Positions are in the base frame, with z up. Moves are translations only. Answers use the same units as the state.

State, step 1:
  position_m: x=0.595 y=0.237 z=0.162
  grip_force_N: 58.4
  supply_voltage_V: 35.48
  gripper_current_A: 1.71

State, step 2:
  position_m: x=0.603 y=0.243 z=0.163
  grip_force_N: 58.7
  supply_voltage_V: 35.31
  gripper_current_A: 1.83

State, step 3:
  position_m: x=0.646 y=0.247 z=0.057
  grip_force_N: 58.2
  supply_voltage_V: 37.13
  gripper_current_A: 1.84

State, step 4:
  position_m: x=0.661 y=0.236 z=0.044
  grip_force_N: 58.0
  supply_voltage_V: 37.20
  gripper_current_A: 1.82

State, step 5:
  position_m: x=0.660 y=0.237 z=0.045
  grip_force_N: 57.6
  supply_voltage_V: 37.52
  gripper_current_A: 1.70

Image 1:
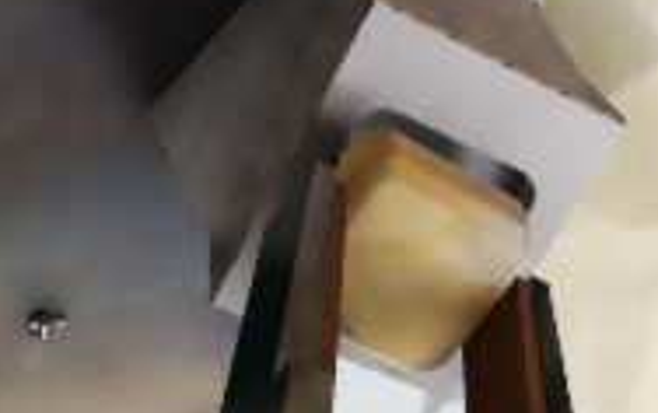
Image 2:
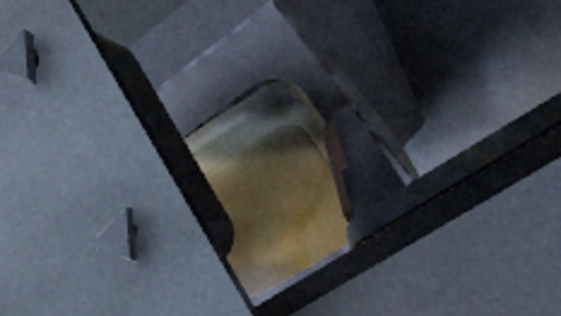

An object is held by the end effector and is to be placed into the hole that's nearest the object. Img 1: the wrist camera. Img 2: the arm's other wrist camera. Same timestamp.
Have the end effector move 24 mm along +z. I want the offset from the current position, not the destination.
x=0.000 y=0.000 z=0.024
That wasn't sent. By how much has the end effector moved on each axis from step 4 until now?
x=-0.001 y=0.001 z=0.001
